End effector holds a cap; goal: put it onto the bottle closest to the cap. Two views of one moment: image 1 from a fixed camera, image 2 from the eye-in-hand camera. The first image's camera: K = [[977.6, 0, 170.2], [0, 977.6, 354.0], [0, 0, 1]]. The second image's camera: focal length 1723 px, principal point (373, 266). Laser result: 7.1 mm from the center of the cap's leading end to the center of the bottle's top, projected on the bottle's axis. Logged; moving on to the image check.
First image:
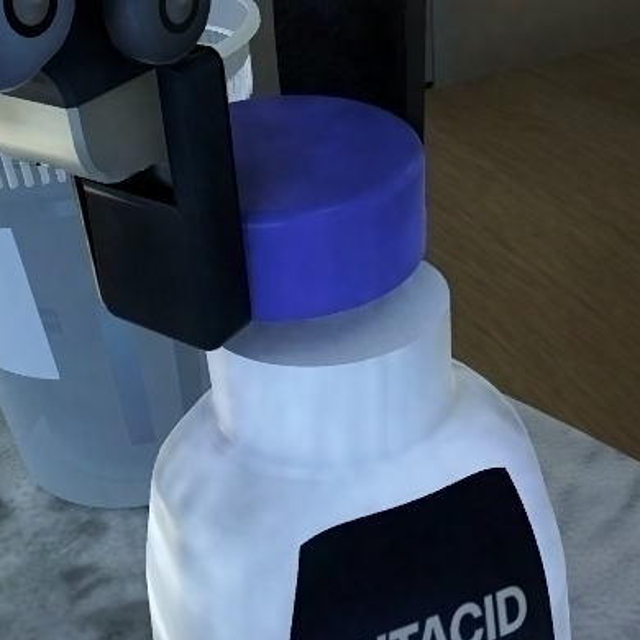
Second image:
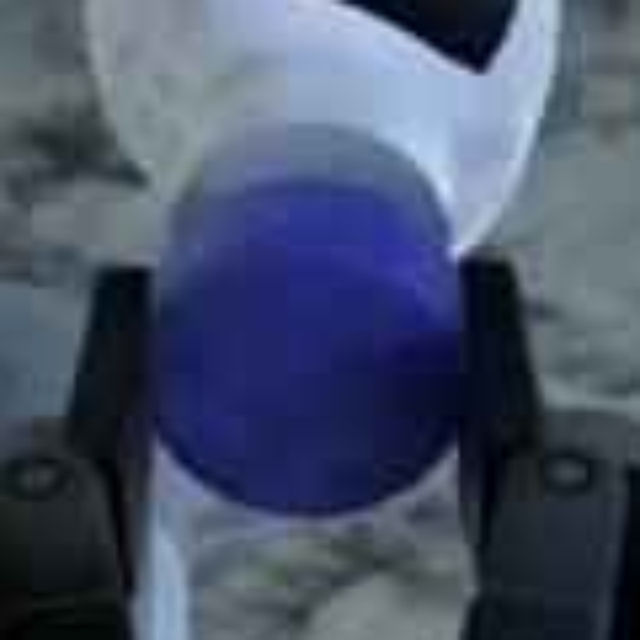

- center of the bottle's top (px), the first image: (321, 297)
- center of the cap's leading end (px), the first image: (281, 245)
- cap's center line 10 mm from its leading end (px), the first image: (277, 182)
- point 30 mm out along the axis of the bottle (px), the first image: (301, 92)
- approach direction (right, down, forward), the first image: [0.17, 0.83, 0.52]
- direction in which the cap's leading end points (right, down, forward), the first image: [0.12, 0.80, 0.59]
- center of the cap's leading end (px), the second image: (309, 319)
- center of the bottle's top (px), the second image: (309, 245)
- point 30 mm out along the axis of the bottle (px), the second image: (299, 404)
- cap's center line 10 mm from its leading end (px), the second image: (308, 365)
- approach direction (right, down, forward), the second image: [0.01, -0.59, 0.80]
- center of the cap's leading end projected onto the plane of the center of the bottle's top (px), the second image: (311, 284)
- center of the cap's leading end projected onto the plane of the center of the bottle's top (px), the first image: (286, 288)
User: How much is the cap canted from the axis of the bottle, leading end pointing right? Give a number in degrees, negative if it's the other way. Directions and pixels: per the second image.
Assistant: -1
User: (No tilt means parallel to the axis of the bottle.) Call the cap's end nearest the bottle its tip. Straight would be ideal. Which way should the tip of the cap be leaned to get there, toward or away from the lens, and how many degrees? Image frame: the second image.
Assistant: Toward the lens, 5°
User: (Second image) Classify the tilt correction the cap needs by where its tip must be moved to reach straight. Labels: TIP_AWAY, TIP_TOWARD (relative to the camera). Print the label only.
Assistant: TIP_TOWARD
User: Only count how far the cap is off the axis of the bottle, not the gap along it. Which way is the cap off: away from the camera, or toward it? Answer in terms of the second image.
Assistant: away
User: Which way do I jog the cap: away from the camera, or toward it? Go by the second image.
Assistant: toward
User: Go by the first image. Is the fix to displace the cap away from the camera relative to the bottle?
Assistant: No
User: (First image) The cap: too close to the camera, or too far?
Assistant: Too far
